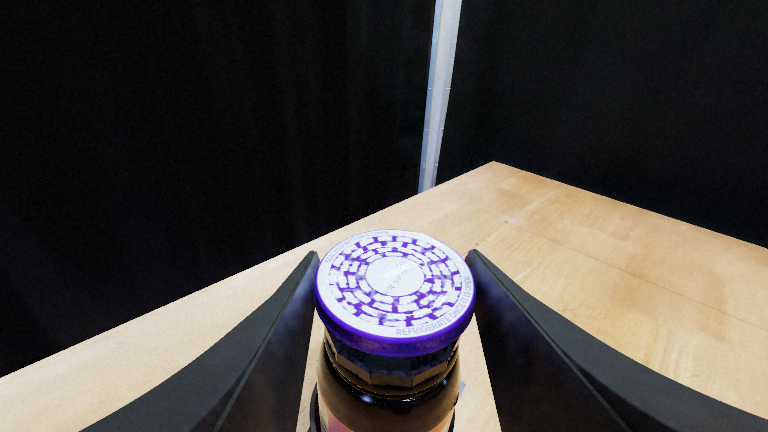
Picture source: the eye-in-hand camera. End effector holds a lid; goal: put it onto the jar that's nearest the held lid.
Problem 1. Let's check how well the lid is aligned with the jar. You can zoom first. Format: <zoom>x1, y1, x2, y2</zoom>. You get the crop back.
<zoom>230, 152, 510, 432</zoom>
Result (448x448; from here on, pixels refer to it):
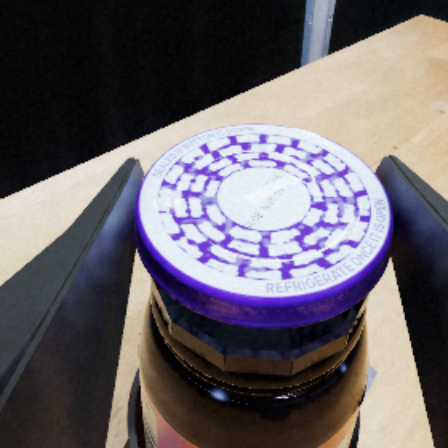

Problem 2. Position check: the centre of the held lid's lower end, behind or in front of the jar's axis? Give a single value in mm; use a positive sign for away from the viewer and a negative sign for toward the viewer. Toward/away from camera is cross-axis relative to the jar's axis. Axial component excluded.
+0.5

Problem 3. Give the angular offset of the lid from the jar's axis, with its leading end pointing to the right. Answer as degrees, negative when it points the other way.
+1

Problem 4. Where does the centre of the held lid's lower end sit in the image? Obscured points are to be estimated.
(262, 216)

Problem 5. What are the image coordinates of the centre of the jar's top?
(261, 258)

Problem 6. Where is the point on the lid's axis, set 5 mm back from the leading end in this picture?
(263, 202)

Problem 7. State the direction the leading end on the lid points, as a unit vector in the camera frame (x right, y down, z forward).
[-0.03, 0.85, 0.52]

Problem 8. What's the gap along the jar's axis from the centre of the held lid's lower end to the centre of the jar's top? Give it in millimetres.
15.2 mm

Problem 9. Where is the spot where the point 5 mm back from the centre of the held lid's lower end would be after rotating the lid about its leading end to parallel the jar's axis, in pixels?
(263, 202)

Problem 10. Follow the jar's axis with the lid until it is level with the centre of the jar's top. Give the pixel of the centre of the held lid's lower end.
(259, 257)

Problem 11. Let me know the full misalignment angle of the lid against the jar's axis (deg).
1°

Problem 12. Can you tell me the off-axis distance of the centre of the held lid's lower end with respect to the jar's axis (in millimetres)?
0.8 mm
